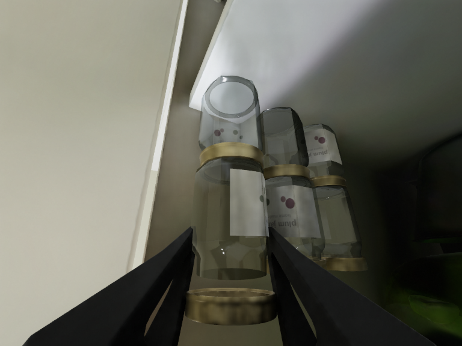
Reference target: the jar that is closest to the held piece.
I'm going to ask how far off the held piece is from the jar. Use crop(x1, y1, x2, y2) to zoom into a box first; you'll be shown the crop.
crop(160, 186, 320, 346)
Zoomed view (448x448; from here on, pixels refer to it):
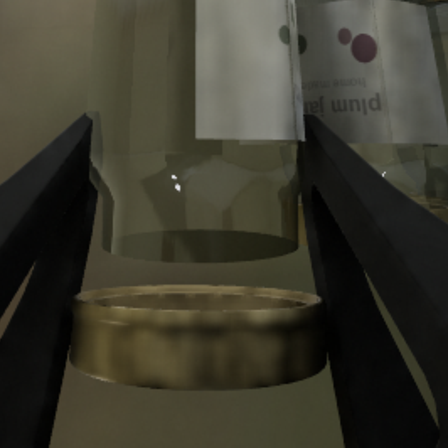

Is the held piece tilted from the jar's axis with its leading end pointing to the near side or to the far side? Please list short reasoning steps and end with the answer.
Leading end at [198, 295]
10 mm back along its center line: [198, 361]
If it were straight, that would be at [198, 358]
The difference has a component of 3.0 px to the near side
At about 2.13 px/mm, that's 3.0 / 2.13 = 1.4 mm
Its back end leans asin(1.4 / 10) = 8° that way, so its leading end points to the far side
Answer: Far side

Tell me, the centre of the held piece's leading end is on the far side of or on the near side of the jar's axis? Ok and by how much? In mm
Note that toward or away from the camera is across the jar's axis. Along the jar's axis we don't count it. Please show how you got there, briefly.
Leading end at [198, 295], jar at [200, 243]
Gap along the axis ≈ 7.8 mm
Pushed straight on, it lands at [198, 248]
Its miss has a component of 5.2 px to the near side
Scale that way ≈ 0.85 px/mm
Offset = 5.2 / 0.85 = 6.1 mm
Answer: 6.1 mm to the near side

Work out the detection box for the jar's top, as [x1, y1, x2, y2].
[101, 229, 298, 263]

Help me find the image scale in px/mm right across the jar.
4.7
